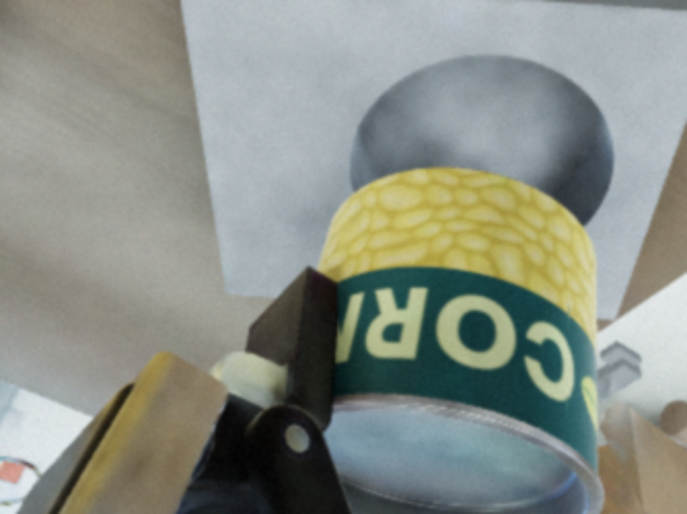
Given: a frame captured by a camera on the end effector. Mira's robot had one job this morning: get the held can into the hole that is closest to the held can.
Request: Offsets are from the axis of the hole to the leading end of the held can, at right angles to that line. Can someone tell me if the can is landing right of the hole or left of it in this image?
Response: It's landing left of it.

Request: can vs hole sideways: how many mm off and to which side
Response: 6 mm, left

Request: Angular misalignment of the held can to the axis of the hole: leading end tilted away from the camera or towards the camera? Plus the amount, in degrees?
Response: Towards, 8°

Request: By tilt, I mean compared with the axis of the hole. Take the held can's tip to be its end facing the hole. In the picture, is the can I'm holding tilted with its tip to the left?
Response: No

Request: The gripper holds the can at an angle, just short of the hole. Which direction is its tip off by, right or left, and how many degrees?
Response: Right, 8 degrees

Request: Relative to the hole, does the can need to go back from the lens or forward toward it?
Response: Forward toward the lens, 7 mm.

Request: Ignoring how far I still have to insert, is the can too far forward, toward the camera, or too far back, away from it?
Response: It's too far back.

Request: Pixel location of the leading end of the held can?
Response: (459, 262)

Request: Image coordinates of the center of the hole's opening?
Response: (480, 174)

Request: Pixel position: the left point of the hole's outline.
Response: (350, 180)

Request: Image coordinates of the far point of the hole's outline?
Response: (482, 269)

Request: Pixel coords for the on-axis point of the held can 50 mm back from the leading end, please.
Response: (430, 459)

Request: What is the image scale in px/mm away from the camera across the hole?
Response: 3.1

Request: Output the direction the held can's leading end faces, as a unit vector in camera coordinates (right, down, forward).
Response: [0.16, -0.76, 0.63]

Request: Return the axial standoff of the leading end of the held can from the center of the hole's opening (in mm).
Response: 25 mm

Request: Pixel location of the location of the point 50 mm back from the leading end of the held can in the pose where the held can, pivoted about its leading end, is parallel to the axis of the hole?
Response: (462, 443)

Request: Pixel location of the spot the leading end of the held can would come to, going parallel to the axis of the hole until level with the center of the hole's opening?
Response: (457, 197)
